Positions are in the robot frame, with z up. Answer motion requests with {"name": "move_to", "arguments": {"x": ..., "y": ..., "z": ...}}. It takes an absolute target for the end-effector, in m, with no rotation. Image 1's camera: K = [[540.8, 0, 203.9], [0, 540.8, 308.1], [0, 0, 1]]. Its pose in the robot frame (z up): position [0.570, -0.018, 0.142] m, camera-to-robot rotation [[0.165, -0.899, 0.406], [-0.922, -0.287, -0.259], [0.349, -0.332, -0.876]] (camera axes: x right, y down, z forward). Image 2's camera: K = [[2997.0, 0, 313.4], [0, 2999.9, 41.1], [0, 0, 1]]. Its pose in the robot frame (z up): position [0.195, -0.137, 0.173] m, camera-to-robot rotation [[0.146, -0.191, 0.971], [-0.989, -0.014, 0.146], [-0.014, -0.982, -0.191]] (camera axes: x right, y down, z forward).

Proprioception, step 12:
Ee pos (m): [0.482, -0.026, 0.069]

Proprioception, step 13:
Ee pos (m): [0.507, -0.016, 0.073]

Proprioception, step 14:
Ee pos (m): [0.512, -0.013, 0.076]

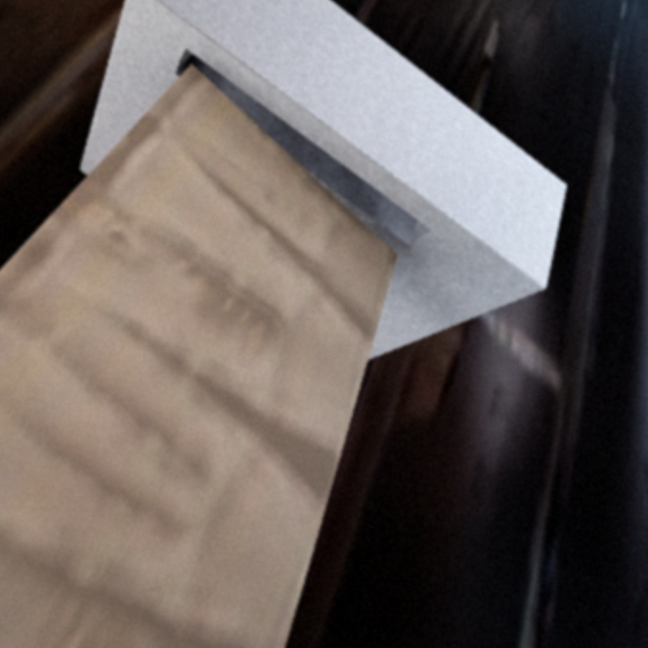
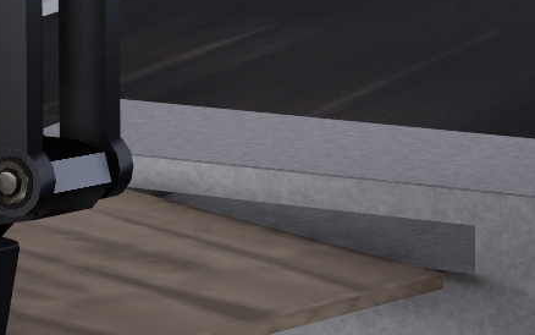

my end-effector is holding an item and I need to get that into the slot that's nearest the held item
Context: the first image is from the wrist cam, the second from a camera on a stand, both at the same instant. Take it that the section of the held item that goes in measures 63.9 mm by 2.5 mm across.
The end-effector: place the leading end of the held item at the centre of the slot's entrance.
{"name": "move_to", "arguments": {"x": 0.517, "y": -0.014, "z": 0.076}}
